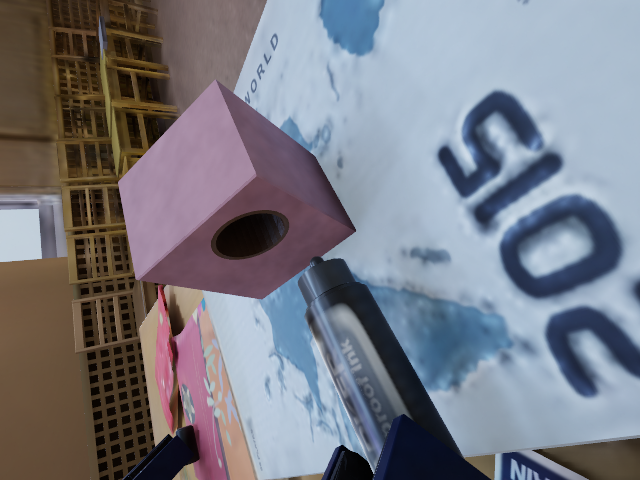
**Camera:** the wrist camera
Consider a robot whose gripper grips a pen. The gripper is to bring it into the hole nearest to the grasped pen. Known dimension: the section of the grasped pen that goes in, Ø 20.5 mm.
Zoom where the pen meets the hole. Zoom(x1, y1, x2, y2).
zoom(100, 140, 440, 480)
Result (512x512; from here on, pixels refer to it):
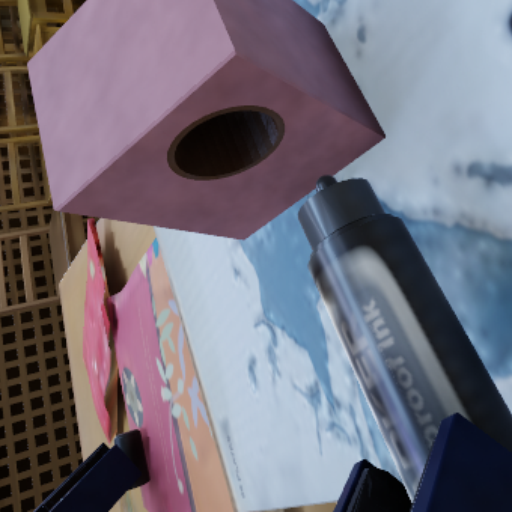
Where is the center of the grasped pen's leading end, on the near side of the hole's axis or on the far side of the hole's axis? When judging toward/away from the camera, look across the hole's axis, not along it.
far side
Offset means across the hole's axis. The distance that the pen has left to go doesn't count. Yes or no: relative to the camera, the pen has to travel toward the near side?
Yes
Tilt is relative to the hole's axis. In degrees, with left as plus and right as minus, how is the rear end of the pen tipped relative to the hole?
-2°
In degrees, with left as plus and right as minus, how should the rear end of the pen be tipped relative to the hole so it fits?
+2°
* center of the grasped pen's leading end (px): (322, 176)
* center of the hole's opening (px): (228, 145)
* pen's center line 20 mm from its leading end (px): (365, 263)
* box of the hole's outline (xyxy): [174, 110, 278, 176]
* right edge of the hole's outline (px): (277, 124)
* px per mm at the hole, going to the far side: 2.7
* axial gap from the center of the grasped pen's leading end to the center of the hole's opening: 12.1 mm
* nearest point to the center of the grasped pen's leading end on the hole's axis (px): (246, 194)
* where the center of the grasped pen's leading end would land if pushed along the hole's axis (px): (300, 131)
